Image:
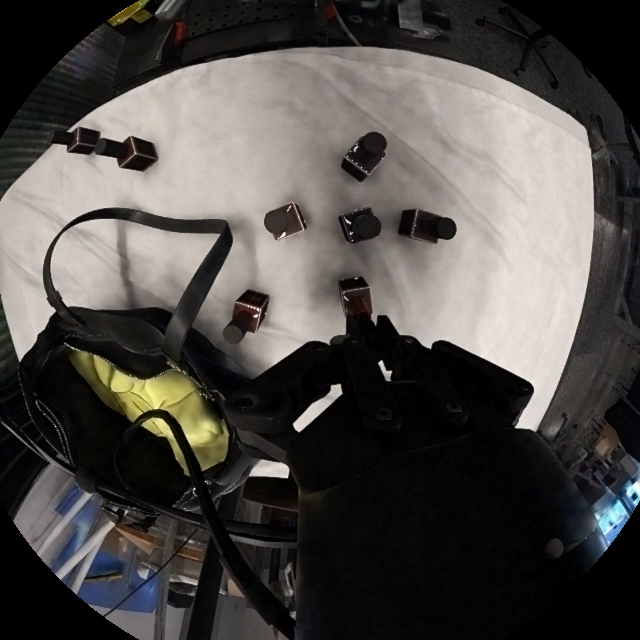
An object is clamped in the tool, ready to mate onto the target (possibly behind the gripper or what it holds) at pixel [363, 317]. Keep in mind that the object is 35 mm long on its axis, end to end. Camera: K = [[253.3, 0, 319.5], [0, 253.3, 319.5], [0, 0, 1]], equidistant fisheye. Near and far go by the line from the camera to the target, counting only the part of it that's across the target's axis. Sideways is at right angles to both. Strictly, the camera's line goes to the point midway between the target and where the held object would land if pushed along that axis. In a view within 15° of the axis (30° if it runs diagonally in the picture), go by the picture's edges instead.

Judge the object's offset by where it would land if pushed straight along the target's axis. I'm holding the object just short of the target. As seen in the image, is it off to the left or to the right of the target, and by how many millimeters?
To the left, 2.6 mm

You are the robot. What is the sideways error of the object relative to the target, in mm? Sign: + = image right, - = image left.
-2.6 mm

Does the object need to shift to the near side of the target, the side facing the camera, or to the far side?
near

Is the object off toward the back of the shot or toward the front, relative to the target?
Toward the back
